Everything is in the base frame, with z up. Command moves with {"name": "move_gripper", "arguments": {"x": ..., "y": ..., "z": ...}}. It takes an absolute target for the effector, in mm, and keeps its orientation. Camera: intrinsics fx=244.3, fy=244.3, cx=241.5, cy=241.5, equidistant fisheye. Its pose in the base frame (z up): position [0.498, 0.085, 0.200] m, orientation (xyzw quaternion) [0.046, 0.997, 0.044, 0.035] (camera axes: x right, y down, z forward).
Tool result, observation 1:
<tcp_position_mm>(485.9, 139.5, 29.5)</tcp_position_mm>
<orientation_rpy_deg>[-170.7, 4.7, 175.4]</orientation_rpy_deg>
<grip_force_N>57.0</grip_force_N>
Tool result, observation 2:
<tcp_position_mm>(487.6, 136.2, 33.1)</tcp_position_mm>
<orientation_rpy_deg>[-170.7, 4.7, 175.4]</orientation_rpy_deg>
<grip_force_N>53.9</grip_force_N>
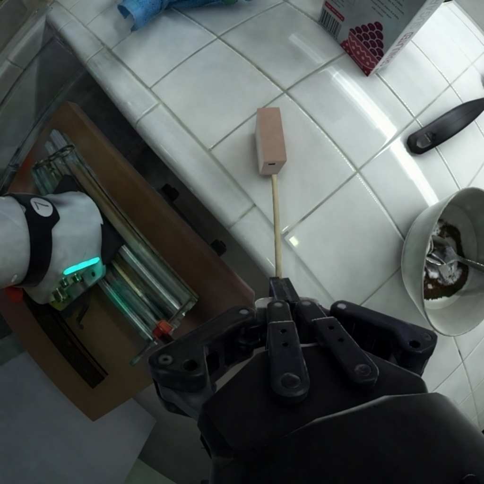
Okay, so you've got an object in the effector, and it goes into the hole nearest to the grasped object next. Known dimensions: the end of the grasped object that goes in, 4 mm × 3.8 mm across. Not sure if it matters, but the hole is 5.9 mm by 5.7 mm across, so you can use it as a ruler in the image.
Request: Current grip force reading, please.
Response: 53.9 N
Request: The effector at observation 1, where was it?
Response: (485.9, 139.5, 29.5)
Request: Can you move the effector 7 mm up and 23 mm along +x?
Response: {"name": "move_gripper", "arguments": {"x": 510.6, "y": 136.2, "z": 40.1}}
